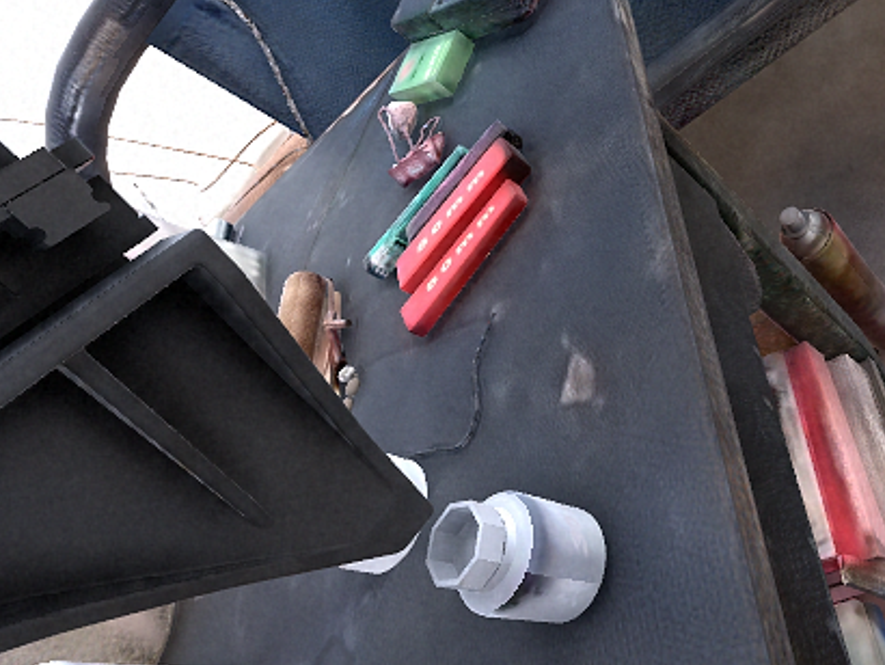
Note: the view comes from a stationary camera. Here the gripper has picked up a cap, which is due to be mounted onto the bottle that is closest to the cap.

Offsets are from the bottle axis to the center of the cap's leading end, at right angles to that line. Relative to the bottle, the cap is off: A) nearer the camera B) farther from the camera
B

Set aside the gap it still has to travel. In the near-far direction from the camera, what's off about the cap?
It's too far from the camera.

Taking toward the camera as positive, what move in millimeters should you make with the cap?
7 mm

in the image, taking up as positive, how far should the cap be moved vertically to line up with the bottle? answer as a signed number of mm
-3 mm

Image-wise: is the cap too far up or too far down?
Too far up

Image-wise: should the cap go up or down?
Down
